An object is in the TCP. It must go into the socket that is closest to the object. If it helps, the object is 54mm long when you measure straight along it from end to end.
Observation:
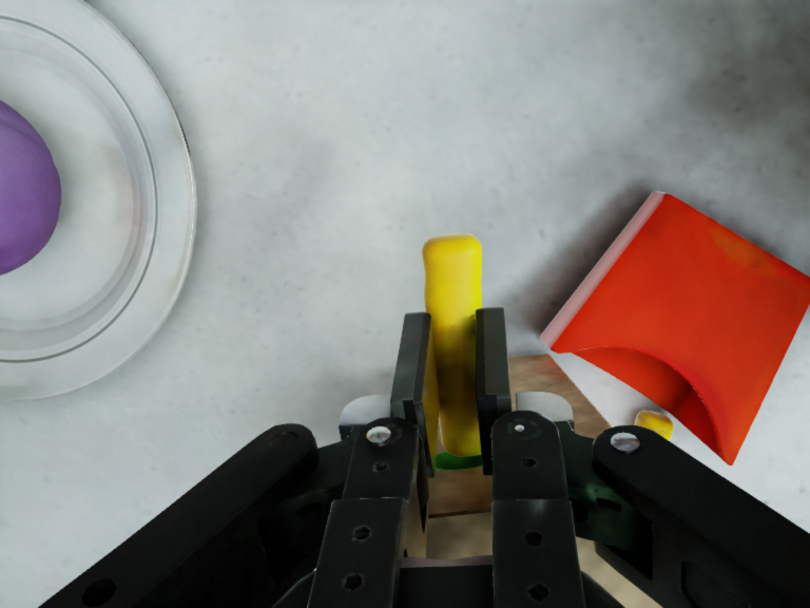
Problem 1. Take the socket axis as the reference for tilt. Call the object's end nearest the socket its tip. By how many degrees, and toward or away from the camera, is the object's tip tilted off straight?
3 degrees, away from the camera.
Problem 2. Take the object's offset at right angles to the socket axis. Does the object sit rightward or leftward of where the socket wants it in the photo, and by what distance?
Rightward, 2.3 mm
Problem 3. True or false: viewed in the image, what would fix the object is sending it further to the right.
False
